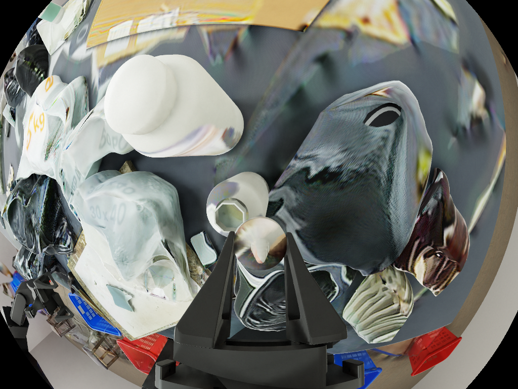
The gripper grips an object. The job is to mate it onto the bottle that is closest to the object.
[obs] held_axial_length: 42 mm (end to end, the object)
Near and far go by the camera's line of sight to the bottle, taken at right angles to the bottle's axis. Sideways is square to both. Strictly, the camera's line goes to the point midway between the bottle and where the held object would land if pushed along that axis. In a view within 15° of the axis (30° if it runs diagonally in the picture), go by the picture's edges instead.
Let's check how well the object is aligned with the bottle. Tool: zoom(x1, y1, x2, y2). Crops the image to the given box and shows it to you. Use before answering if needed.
zoom(190, 170, 350, 330)
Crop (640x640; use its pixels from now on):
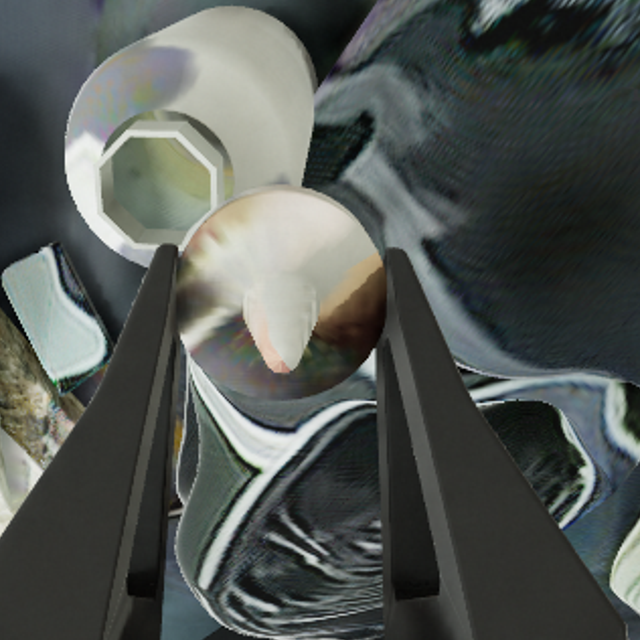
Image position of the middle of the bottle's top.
(155, 192)
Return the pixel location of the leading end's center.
(279, 282)
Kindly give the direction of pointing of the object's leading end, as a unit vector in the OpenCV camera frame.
[0.00, -0.02, 1.00]
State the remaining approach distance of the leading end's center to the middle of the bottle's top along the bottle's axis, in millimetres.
36.4 mm
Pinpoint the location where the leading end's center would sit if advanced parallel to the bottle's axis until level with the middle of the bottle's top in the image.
(292, 215)
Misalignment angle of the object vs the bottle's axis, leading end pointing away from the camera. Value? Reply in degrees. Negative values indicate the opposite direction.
+12
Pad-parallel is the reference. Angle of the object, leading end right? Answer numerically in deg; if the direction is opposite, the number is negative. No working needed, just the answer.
+1
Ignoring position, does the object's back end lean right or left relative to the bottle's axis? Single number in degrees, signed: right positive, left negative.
0
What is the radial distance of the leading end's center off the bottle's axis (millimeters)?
32.4 mm
